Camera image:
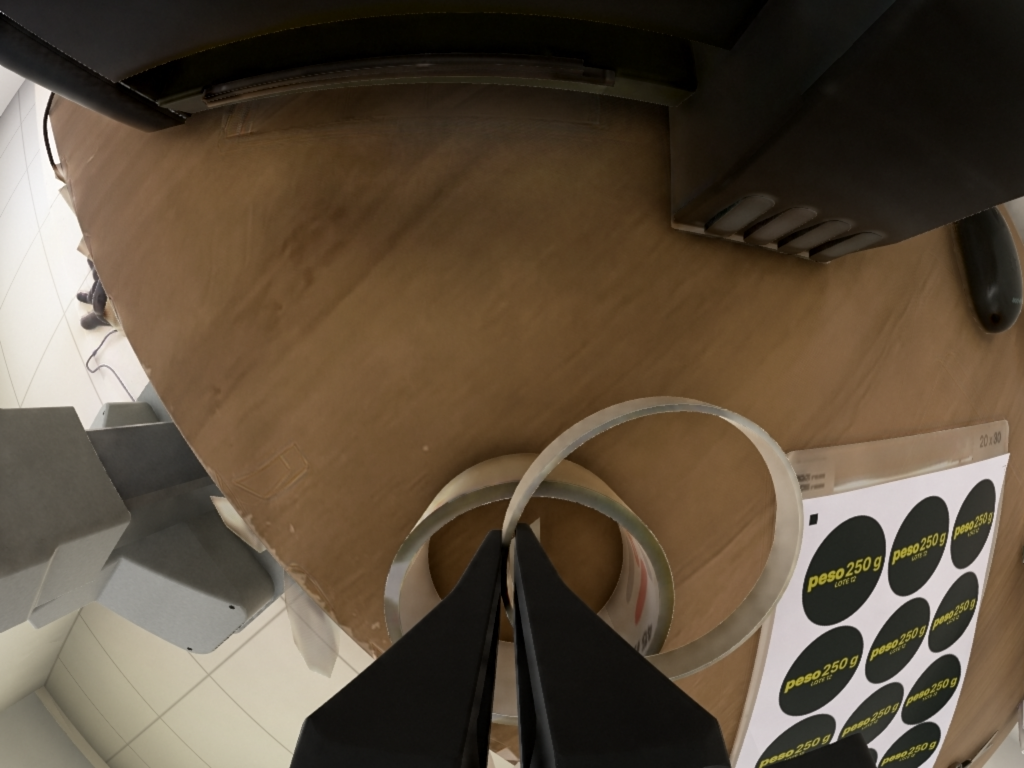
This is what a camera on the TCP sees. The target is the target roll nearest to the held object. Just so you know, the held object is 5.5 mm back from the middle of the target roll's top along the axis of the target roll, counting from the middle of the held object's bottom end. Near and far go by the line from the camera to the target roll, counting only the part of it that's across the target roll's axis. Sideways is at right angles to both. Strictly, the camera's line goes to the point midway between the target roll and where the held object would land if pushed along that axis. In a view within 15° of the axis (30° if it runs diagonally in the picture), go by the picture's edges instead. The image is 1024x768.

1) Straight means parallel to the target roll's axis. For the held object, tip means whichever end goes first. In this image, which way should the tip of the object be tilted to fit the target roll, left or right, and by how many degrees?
Left, 3 degrees

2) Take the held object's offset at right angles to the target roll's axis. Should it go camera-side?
No.

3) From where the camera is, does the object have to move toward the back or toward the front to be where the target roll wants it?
back

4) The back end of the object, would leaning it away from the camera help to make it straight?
No

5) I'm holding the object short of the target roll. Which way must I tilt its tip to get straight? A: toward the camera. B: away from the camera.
B

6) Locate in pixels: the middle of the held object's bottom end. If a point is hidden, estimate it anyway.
(653, 547)

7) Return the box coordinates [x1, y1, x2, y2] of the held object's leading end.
[501, 397, 782, 663]

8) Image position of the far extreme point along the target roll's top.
(577, 719)

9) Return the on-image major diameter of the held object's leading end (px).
296

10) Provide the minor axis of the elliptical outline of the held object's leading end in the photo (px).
249

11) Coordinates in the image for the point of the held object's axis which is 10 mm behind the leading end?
(663, 563)

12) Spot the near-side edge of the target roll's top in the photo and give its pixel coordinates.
(473, 488)

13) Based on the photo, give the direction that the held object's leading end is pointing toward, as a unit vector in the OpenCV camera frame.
[0.01, -0.09, 1.00]

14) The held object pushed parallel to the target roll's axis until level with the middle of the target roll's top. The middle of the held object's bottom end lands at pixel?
(647, 541)
